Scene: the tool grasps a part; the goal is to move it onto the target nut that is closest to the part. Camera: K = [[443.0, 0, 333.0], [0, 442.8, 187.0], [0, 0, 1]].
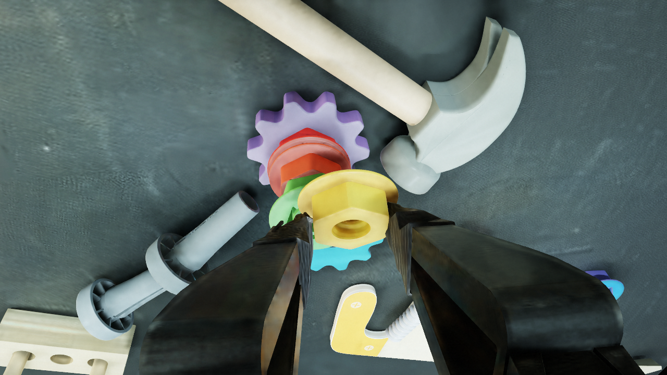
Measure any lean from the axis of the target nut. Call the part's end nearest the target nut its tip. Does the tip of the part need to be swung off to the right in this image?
No.
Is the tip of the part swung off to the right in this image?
Yes.
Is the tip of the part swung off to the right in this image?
Yes.
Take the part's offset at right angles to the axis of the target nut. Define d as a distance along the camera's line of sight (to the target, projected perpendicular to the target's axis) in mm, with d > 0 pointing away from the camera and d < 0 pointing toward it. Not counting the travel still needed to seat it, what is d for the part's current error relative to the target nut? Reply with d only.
-15
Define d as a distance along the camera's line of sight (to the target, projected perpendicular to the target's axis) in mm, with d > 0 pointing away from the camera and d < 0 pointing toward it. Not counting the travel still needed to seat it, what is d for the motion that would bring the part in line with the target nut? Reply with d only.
15
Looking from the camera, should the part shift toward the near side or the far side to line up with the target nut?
Far side
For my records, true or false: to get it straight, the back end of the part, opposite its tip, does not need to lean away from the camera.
True
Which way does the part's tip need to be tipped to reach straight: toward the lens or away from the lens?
Away from the lens, by 13°.
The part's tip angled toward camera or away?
toward
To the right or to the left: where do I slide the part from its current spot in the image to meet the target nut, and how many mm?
To the left, 13 mm
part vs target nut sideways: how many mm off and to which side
13 mm, right
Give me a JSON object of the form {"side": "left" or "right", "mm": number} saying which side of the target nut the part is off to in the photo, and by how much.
{"side": "right", "mm": 13}
